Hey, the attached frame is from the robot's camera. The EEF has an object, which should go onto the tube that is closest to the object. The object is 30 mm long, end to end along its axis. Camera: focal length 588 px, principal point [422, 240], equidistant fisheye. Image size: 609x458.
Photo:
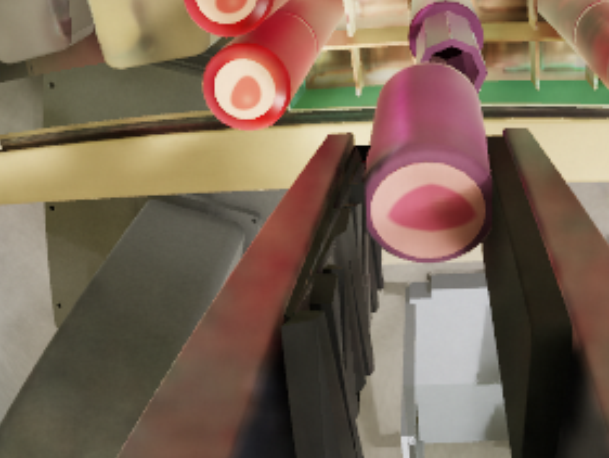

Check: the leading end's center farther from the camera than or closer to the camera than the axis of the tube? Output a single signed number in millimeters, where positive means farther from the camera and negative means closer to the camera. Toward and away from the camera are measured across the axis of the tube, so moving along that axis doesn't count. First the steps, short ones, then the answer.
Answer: Leading end at [428, 109], tube at [451, 72]
Gap along the axis ≈ 11.8 mm
Pushed straight on, it lands at [427, 87]
Its miss has a component of 12.6 px farther from the camera
Scale that way ≈ 5.21 px/mm
Offset = 12.6 / 5.21 = 2.4 mm
Answer: +2.4
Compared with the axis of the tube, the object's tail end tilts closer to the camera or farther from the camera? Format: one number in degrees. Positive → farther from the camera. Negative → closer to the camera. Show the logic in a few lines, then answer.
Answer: If it were straight, the object would be seen about 20° from end-on
It's seen about 24° from end-on
Its tail end leans 24 - 20 = 4° farther from the camera, so its leading end points closer to the camera
Answer: +4
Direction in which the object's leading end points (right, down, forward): [0.01, -0.60, 0.80]
